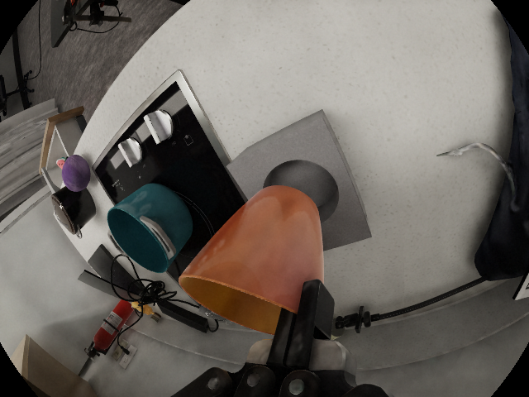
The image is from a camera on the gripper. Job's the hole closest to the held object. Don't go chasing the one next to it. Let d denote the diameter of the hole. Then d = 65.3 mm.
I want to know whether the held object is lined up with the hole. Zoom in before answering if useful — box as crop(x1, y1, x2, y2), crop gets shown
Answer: crop(160, 100, 440, 380)
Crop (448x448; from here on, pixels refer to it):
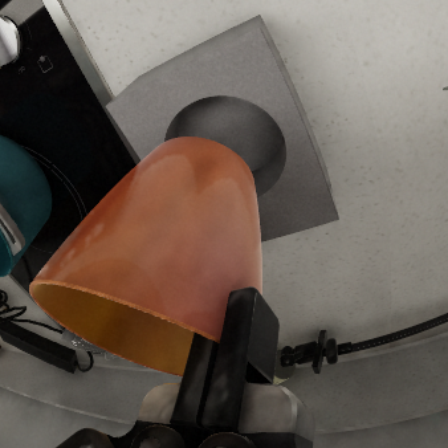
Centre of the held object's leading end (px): [200, 178]

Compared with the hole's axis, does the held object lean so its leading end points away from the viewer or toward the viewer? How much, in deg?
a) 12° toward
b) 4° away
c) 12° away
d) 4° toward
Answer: a

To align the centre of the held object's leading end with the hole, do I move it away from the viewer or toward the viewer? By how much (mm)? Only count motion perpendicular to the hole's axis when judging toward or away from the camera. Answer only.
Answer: 0.6 mm away

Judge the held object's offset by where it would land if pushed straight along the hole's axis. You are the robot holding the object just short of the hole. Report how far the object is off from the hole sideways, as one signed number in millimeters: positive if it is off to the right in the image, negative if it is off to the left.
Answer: -8.2 mm
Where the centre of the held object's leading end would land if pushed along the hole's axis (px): [209, 149]
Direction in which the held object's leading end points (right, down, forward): [0.32, -0.65, 0.68]
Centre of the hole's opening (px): [224, 154]
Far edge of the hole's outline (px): [210, 201]
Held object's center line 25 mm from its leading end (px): [184, 221]
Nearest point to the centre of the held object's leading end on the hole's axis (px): [217, 184]
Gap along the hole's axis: 27.5 mm

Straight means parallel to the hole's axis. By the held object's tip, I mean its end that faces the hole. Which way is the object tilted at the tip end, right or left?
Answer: Right

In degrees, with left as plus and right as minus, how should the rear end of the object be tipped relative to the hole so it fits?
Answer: -3°
